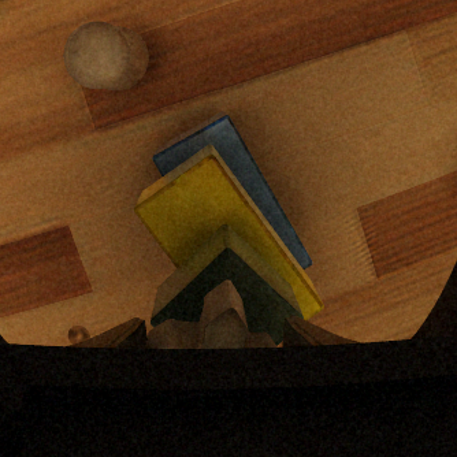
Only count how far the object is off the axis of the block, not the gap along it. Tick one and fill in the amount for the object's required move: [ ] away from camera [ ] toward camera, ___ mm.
Toward camera, 2 mm

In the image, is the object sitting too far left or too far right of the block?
Left

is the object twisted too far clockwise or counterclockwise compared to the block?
clockwise
